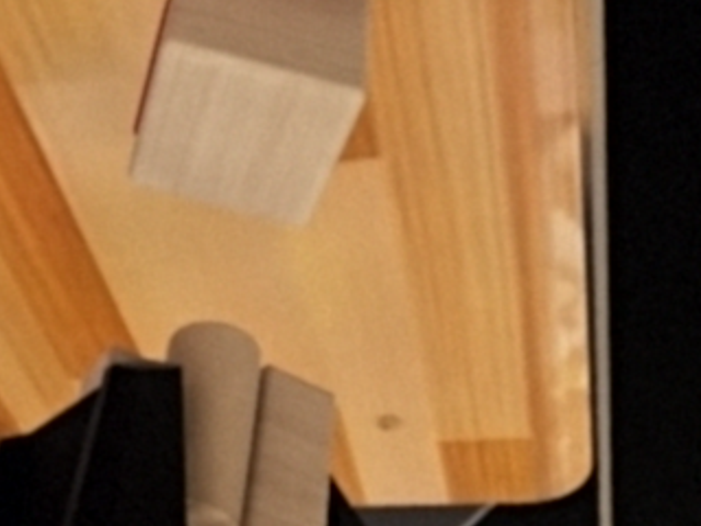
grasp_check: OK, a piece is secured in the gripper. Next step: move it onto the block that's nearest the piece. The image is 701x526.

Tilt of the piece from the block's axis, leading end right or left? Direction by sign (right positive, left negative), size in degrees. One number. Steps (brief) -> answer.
Leading end at [207, 385]
10 mm back along its center line: [196, 448]
If it were straight, that would be at [198, 447]
The difference has a component of 1.9 px left
At about 7.74 px/mm, that's 1.9 / 7.74 = 0.2 mm
Its rear end leans asin(0.2 / 10) = 1° that way, so its leading end points right
=> 1
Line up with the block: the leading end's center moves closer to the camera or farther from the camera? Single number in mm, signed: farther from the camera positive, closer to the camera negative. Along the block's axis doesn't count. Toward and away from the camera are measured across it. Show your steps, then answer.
Leading end at [207, 385], block at [239, 145]
Gap along the axis ≈ 34.0 mm
Pushed straight on, it lands at [232, 207]
Its miss has a component of 62.6 px farther from the camera
Scale that way ≈ 4.79 px/mm
Offset = 62.6 / 4.79 = 13.1 mm
=> -13.1
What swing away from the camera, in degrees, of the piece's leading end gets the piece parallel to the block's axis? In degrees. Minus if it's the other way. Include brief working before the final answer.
Leading end at [207, 385]
10 mm back along its center line: [196, 448]
If it were straight, that would be at [198, 447]
The difference has a component of 1.2 px farther from the camera
At about 4.16 px/mm, that's 1.2 / 4.16 = 0.3 mm
Its rear end leans asin(0.3 / 10) = 2° that way, so its leading end points closer to the camera
=> 2
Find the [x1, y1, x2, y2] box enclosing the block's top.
[125, 44, 368, 233]
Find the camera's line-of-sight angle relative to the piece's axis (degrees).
56°
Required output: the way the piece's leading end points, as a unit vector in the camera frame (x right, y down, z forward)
[0.17, -0.75, 0.63]
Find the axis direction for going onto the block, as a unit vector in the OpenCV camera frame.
[0.15, -0.74, 0.66]
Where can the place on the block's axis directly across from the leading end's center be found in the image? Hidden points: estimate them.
[213, 325]
